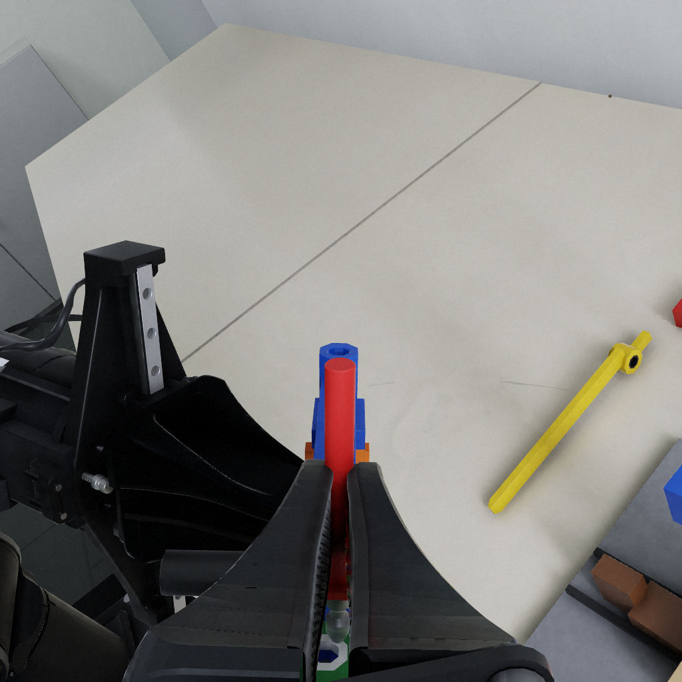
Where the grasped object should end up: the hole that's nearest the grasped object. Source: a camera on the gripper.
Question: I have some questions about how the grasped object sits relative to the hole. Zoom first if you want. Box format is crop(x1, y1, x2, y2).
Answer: crop(220, 522, 380, 682)
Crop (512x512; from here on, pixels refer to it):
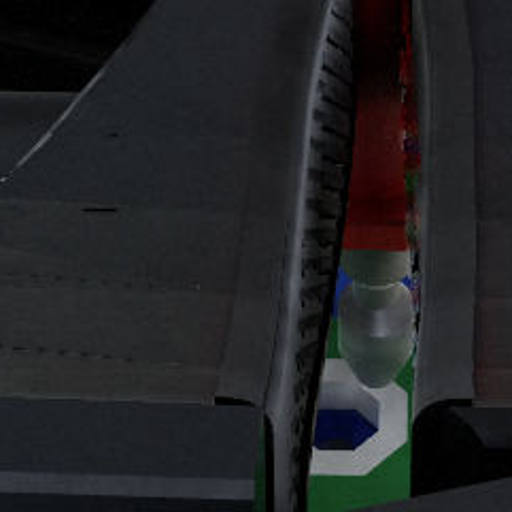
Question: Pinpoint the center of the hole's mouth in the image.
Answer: x=337, y=416
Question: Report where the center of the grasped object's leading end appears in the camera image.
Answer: x=375, y=374
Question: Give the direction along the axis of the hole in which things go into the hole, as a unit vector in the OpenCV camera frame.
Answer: [-0.02, 0.90, 0.43]
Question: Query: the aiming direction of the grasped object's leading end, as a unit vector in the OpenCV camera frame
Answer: [-0.01, 0.90, 0.43]
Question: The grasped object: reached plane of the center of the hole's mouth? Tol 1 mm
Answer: No
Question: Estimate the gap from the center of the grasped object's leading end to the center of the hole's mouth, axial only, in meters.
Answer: 0.0027
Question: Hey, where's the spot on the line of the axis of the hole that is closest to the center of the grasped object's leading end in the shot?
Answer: x=337, y=391
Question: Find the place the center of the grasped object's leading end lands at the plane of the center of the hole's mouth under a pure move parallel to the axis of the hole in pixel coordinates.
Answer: x=375, y=399
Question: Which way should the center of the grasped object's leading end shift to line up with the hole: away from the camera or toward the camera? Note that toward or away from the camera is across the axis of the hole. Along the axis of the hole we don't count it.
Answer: Toward
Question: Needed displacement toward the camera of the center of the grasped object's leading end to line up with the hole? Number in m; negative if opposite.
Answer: 0.0017
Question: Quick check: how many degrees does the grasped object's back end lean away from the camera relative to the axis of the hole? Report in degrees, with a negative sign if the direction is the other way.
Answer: 0
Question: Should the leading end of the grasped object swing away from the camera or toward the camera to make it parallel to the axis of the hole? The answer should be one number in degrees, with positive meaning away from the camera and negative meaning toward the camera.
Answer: 0
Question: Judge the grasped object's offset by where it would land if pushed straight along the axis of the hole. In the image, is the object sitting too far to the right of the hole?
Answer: Yes
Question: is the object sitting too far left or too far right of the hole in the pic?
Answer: too far right
